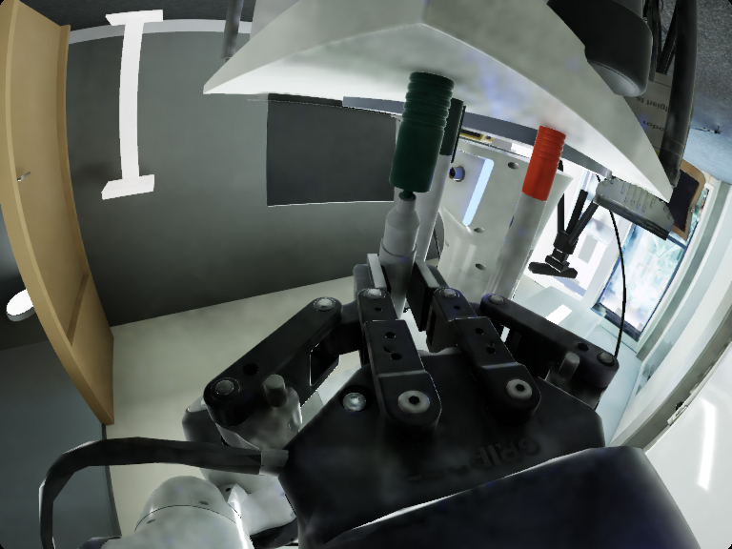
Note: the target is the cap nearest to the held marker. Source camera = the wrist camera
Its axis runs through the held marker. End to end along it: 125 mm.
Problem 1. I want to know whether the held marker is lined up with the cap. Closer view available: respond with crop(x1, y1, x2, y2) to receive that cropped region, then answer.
crop(360, 150, 460, 250)
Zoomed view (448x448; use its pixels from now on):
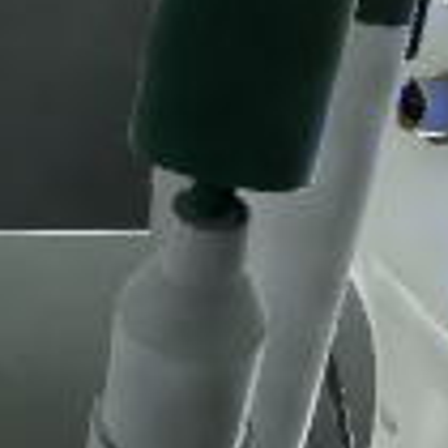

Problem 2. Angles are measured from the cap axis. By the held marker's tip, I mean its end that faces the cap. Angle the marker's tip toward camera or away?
away

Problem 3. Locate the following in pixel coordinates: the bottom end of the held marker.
(217, 168)

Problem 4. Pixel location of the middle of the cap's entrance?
(219, 162)

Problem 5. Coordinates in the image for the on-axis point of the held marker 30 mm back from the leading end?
(176, 421)

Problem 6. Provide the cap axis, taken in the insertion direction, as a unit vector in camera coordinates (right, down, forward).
[0.15, -0.85, -0.50]

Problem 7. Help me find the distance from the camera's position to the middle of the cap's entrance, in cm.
12.0 cm

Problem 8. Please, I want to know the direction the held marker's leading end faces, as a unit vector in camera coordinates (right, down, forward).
[0.04, -0.64, -0.77]

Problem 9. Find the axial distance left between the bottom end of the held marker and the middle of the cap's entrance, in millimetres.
0.6 mm

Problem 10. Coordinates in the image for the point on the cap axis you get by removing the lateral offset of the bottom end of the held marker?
(218, 169)

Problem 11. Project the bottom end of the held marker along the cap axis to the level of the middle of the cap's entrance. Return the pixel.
(218, 162)
